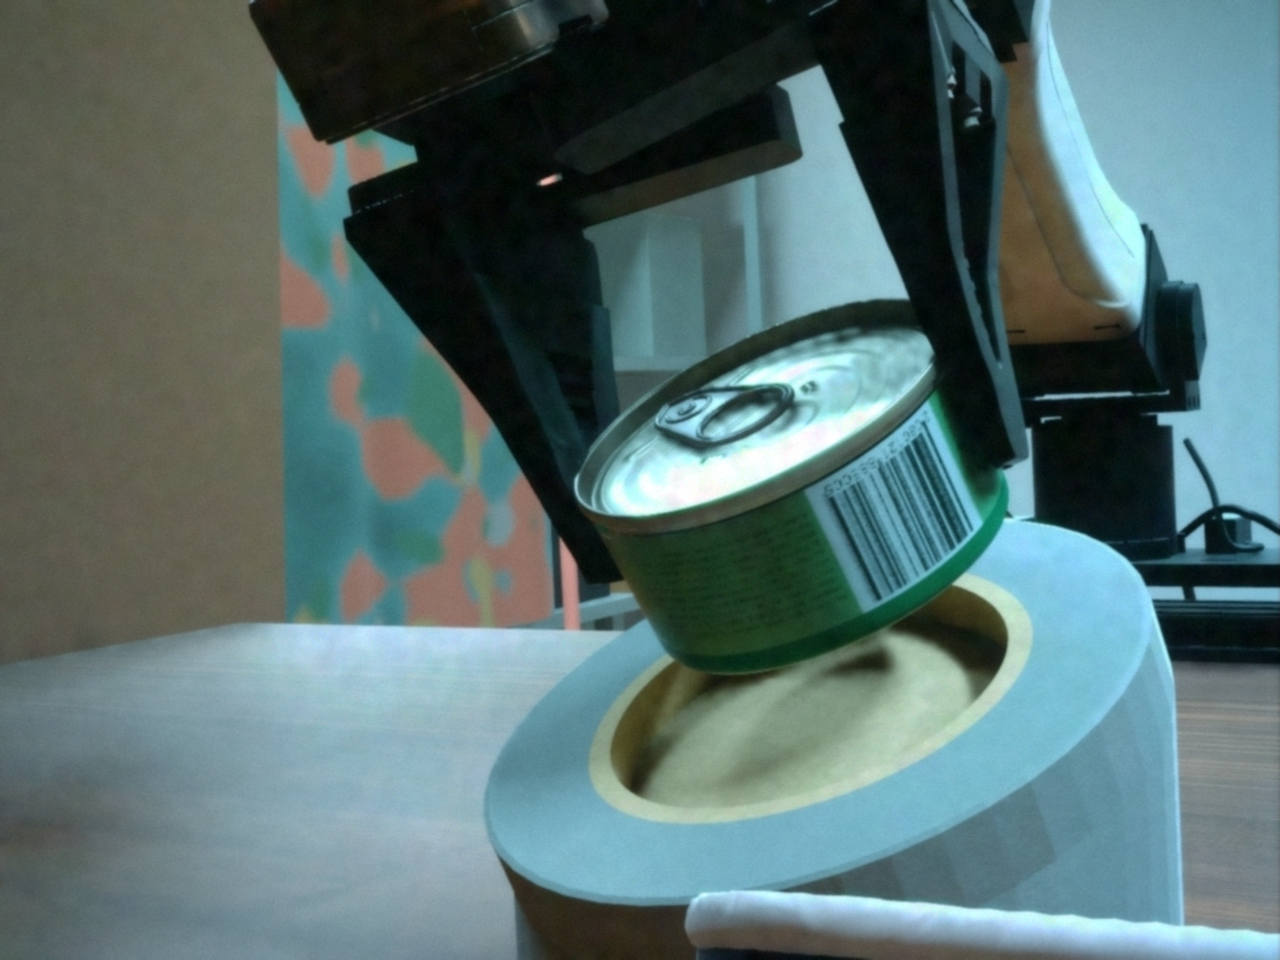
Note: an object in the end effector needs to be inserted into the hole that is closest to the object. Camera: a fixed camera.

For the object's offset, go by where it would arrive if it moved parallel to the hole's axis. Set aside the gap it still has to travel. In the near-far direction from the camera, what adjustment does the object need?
Move it nearer the camera.
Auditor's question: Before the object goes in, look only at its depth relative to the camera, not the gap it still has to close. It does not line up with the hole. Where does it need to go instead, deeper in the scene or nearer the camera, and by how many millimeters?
Nearer the camera, 15.4 mm
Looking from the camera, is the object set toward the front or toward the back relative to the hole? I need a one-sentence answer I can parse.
It is set toward the back.
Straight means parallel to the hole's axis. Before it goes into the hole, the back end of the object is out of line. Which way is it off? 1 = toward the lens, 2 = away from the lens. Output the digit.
1
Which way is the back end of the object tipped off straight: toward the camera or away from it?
The back end is tipped toward the camera.
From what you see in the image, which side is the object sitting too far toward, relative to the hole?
The right
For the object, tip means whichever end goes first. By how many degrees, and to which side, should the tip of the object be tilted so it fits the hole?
6° to the left
